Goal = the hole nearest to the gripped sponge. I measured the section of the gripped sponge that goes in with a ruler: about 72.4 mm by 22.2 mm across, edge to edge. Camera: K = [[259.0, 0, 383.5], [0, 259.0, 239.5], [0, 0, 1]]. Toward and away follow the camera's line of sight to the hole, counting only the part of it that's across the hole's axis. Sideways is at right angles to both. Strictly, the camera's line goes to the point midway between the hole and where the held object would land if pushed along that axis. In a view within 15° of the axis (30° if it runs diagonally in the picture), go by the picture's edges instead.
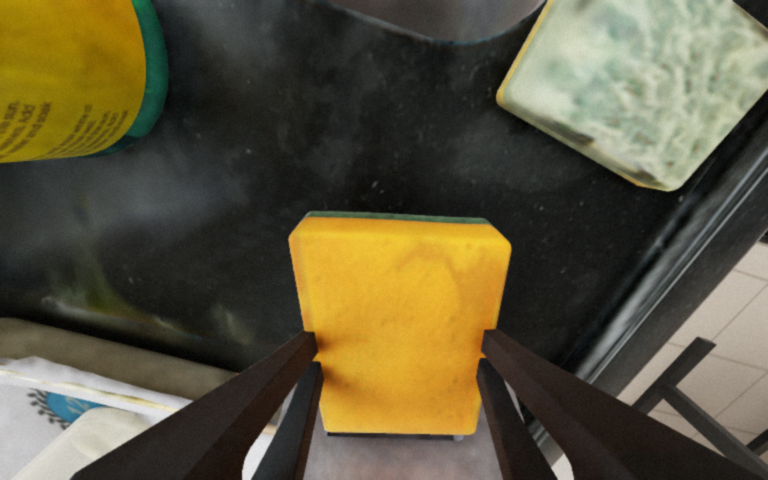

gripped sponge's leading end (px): (398, 412)
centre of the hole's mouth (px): (393, 412)
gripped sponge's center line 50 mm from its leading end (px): (399, 339)
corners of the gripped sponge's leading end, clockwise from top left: (333, 390), (462, 392), (474, 436), (324, 434)
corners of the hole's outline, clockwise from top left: (329, 385), (455, 391), (464, 441), (321, 436)
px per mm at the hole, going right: 1.9
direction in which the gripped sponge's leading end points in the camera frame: [0.01, 0.90, 0.43]
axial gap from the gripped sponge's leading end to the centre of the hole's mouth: 12.4 mm
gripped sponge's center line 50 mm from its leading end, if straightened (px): (411, 371)
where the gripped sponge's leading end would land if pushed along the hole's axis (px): (396, 419)
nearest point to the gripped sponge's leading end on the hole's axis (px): (395, 404)

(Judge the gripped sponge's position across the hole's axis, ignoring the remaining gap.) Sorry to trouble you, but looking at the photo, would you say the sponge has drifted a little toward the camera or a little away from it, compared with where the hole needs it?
toward

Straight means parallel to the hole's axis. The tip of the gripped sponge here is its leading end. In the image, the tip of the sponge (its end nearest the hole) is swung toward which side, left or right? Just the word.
right

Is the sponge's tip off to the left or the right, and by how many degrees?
The right, 9.4°

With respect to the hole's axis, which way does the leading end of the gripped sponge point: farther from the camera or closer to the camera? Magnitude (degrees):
closer, 13.7 deg

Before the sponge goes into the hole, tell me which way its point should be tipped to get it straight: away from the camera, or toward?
Away
